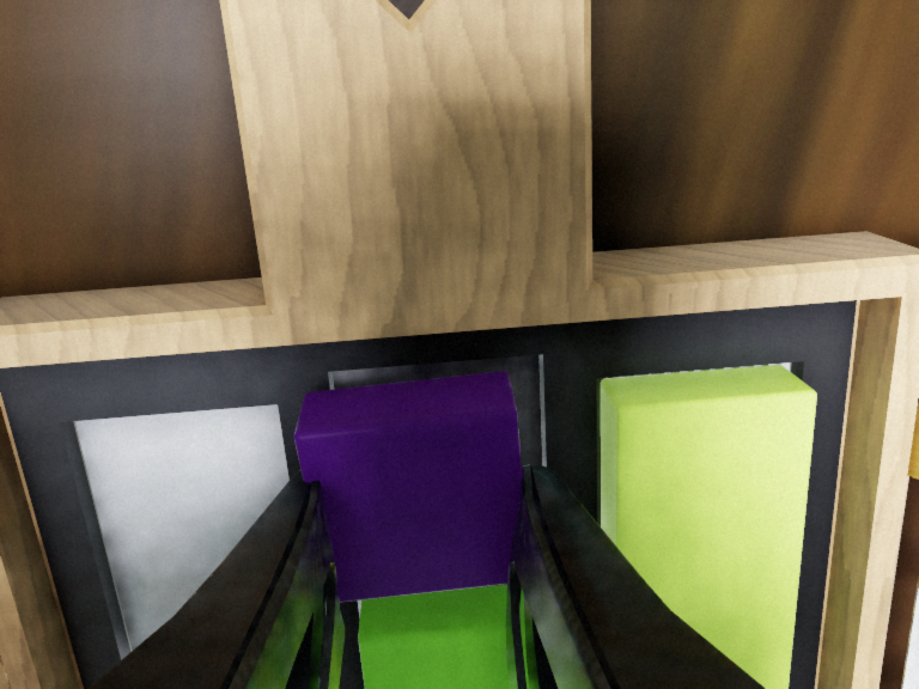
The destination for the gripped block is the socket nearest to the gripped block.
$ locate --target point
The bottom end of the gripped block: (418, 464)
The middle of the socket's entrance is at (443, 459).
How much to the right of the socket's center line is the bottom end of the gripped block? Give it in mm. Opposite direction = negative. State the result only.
-3.6
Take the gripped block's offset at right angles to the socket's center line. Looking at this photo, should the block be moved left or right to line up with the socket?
It should be moved right.
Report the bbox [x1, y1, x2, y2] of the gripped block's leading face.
[303, 368, 520, 550]
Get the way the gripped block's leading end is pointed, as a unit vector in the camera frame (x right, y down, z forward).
[-0.05, -0.43, 0.90]
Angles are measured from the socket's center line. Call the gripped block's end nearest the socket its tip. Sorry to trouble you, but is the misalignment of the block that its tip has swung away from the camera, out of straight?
No
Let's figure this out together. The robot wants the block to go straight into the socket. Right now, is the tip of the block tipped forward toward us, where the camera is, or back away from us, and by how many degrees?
Forward toward us, 7 degrees.
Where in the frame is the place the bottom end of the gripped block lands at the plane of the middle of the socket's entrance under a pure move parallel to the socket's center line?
(417, 457)
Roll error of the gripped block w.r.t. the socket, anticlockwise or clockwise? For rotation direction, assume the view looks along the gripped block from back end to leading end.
anticlockwise
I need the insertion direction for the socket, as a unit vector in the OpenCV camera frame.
[-0.06, -0.32, 0.94]
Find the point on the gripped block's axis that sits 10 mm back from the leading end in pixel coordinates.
(418, 508)
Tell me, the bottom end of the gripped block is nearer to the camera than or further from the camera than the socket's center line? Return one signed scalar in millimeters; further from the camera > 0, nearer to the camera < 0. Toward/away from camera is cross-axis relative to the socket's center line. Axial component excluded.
-0.6
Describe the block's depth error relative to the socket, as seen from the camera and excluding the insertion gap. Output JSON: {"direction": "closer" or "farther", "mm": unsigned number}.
{"direction": "closer", "mm": 0.6}
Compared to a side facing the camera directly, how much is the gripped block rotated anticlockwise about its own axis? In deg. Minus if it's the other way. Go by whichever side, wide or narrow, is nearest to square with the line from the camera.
+7
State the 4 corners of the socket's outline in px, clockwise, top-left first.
(326, 371), (543, 353), (549, 539), (350, 557)
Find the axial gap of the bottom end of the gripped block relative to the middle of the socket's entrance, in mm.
2.2 mm
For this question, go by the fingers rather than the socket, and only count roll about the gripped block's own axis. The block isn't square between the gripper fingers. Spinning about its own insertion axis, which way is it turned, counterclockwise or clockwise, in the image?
counterclockwise
